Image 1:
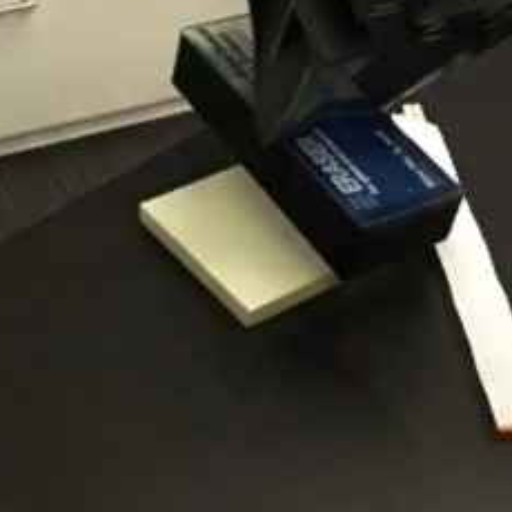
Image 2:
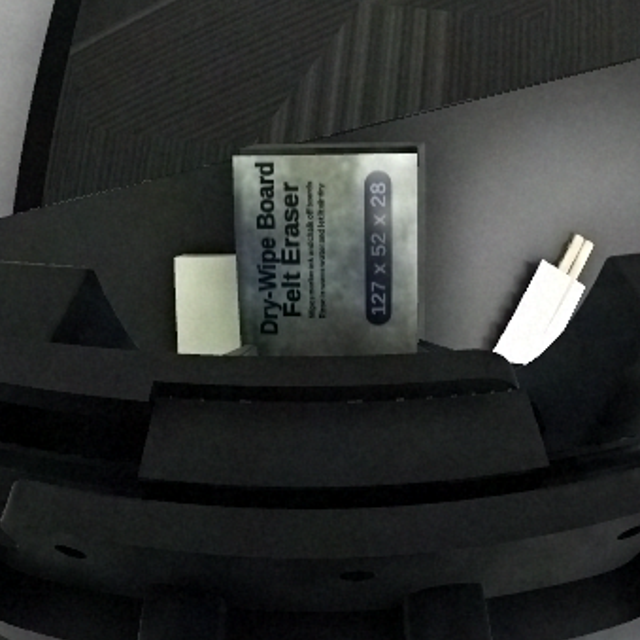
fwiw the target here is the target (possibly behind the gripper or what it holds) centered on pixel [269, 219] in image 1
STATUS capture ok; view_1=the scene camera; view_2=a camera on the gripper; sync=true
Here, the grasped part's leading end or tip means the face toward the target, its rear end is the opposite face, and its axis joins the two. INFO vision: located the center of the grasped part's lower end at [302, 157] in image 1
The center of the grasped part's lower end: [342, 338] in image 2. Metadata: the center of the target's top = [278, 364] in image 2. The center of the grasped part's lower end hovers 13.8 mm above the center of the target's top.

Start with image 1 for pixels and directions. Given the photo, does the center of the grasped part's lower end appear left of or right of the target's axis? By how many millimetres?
Right, 11.2 mm
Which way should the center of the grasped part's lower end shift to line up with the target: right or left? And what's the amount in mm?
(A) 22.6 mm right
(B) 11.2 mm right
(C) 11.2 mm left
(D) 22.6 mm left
C
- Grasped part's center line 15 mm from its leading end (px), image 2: [341, 354]
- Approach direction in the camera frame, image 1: [0.04, 0.70, 0.71]
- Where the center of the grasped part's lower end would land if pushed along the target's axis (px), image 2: [346, 331]
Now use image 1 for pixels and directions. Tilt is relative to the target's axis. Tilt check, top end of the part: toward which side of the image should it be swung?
Left
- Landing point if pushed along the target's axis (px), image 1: [299, 184]
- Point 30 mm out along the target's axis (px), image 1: [273, 158]
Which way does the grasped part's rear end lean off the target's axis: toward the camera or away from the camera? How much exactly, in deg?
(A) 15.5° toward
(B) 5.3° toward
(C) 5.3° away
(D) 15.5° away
B
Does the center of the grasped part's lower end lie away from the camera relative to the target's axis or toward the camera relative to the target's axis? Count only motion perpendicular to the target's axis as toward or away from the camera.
Away
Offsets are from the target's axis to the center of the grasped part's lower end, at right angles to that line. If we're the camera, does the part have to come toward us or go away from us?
toward us
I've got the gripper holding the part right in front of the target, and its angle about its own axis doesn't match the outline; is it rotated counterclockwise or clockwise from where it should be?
It's rotated 1.7° clockwise from where it should be.
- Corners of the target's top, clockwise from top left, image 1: [138, 203], [286, 144], [409, 236], [249, 312]
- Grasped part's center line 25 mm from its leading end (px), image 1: [317, 109]
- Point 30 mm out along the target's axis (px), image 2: [258, 384]
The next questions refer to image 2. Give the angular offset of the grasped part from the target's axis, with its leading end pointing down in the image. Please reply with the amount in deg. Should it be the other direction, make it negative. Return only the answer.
-10.0
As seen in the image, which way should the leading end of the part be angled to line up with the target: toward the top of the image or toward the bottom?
bottom
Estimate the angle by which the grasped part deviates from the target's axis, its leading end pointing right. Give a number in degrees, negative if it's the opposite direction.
-4.3
